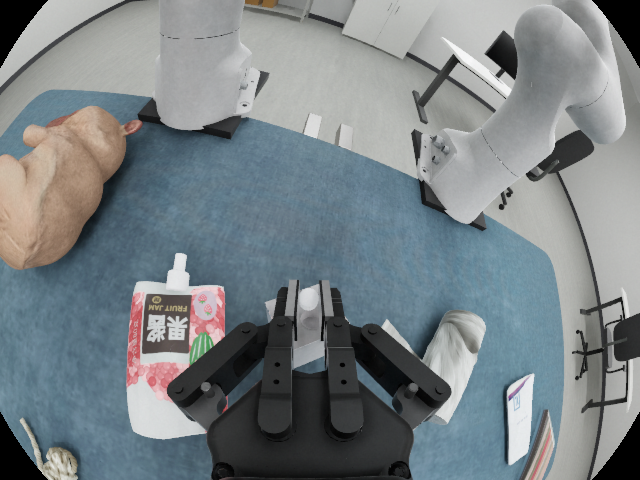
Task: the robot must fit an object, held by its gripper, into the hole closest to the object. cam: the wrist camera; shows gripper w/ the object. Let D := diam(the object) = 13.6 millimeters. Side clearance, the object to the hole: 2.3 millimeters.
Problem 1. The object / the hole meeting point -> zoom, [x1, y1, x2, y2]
[270, 260, 370, 360]
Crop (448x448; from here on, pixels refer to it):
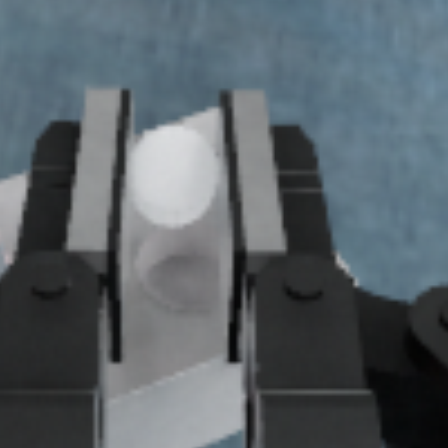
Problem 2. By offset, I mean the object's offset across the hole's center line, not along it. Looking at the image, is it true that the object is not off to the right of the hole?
Yes
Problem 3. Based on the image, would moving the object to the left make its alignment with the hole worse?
Yes
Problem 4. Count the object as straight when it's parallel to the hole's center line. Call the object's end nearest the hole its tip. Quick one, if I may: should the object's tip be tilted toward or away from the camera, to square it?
Toward
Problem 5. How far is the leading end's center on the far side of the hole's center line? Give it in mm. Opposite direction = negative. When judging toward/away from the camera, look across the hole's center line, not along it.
6.7
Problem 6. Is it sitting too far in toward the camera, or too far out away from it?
Too far out away from it
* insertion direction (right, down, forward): [-0.05, 0.77, 0.64]
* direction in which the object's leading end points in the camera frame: [-0.06, 0.40, 0.91]
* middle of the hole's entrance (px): (190, 263)
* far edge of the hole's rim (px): (192, 220)
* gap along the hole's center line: 13.0 mm
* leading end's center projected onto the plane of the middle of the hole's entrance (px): (170, 230)
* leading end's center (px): (172, 187)
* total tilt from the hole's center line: 27 degrees
